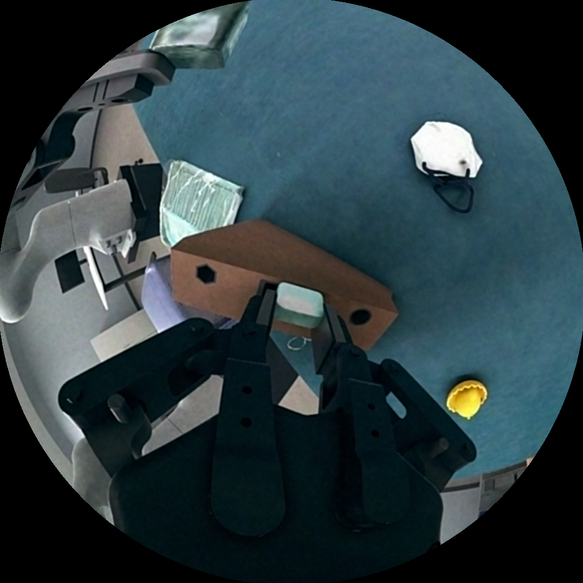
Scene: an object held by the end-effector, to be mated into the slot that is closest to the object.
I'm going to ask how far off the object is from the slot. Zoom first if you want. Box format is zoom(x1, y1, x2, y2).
zoom(220, 240, 380, 400)
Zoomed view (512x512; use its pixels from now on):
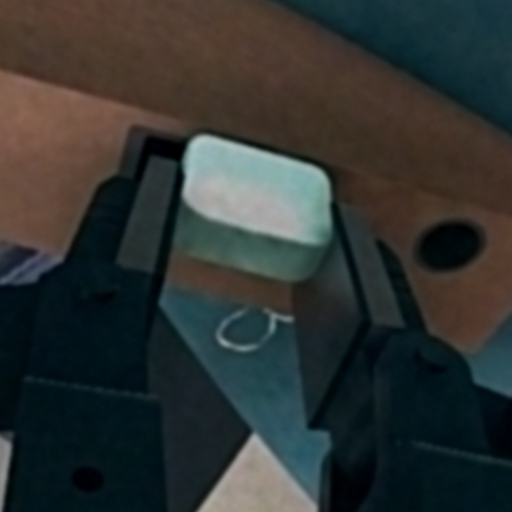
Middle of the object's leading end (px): [253, 170]
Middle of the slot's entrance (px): [214, 182]
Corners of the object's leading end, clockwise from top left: [194, 131], [327, 169], [309, 207], [181, 171]
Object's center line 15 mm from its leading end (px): [250, 222]
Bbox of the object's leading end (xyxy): [181, 131, 327, 207]
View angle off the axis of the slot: 38°
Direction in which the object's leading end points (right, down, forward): [0.07, -0.57, 0.82]
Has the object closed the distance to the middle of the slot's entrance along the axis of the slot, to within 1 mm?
No
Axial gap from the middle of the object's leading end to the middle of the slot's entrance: 3.6 mm
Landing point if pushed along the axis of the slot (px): [254, 159]
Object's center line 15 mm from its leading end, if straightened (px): [252, 223]
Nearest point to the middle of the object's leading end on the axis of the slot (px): [212, 194]
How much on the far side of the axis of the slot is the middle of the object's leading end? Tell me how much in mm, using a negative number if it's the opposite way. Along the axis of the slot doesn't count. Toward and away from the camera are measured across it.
-6.3
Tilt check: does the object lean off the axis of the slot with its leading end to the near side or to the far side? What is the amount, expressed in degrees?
1° to the far side
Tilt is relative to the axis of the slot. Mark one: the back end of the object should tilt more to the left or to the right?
right
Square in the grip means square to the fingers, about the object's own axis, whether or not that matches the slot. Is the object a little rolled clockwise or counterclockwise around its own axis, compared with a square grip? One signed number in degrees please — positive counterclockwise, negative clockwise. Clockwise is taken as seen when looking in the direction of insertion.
-1
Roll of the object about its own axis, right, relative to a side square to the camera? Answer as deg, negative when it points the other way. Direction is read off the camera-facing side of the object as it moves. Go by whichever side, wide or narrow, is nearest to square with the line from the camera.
14
